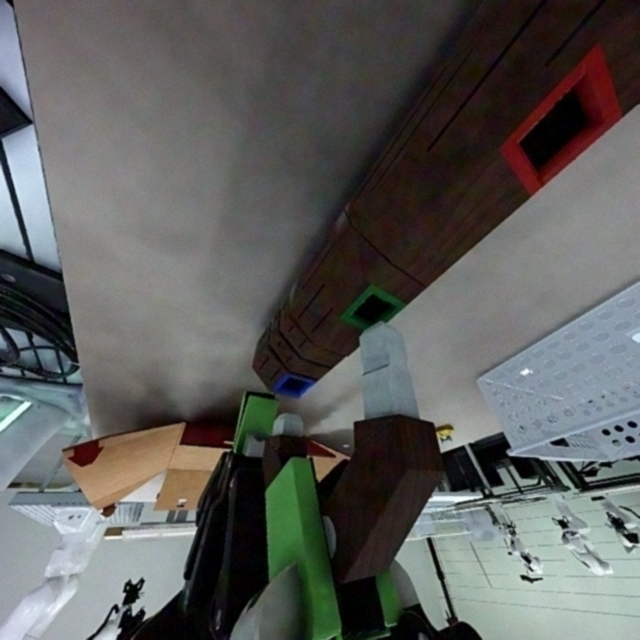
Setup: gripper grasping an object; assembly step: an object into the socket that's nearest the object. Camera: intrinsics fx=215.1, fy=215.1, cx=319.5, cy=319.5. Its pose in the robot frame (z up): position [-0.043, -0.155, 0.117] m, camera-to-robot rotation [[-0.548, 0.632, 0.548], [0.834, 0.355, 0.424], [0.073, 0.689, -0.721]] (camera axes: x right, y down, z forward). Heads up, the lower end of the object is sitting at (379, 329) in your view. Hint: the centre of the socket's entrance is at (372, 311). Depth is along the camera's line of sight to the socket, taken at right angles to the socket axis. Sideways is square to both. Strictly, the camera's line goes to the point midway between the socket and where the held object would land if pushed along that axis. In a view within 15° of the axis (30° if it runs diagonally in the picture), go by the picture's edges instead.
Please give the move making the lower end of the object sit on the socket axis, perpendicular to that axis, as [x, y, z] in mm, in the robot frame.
[0.2, -0.1, 0.0]

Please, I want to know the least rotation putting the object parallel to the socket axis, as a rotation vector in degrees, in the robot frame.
[1, -14, 0]

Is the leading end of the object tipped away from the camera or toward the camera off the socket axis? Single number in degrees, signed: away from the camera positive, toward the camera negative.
-8

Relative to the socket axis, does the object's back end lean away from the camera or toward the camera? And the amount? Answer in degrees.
away, 8°

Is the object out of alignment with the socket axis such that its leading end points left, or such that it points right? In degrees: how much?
right, 11°

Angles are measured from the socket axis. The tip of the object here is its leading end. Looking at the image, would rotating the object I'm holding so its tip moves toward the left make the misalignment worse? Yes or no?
No

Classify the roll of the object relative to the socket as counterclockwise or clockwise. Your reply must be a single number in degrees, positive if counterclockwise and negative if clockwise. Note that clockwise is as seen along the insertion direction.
-1

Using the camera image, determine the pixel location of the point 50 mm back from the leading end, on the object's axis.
(400, 487)

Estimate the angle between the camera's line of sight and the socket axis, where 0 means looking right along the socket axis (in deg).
45°

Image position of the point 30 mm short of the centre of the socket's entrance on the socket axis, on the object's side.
(395, 371)

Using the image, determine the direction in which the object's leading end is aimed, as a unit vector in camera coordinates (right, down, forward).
[0.05, -0.82, 0.57]

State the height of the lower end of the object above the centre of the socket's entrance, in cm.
1.04 cm

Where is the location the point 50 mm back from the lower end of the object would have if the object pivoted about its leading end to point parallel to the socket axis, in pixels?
(439, 484)

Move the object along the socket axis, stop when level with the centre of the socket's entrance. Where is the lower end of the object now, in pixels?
(373, 311)
